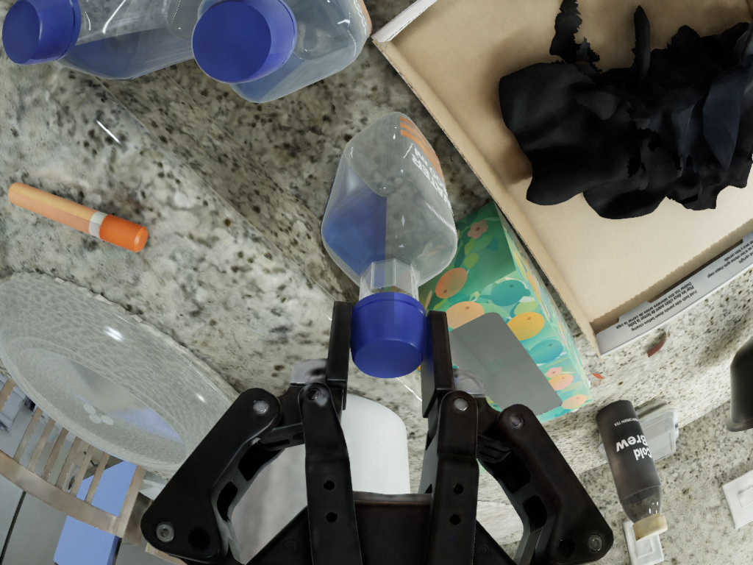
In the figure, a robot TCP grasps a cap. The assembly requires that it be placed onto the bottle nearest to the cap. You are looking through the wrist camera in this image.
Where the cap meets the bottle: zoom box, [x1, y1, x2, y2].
[320, 250, 450, 380]
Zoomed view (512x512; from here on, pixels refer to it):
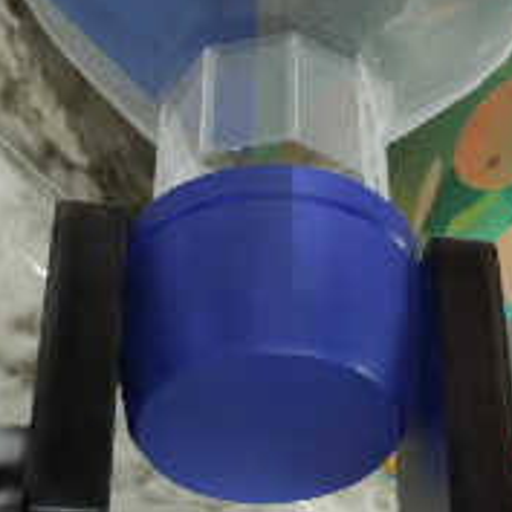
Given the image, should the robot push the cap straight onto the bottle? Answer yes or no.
No. Tilt the cap's rear end 3° to the near side, pivoting on its leading end. Then slide it straight on.
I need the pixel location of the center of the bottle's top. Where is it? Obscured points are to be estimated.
(272, 221)
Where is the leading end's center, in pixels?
(267, 265)
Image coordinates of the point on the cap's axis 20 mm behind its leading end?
(269, 420)
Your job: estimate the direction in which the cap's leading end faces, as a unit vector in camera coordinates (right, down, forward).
[0.01, -0.68, 0.73]
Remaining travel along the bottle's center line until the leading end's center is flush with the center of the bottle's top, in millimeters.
6.9 mm
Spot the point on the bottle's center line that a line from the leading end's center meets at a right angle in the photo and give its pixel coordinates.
(272, 266)
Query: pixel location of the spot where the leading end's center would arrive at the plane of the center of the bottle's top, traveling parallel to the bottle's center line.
(267, 220)
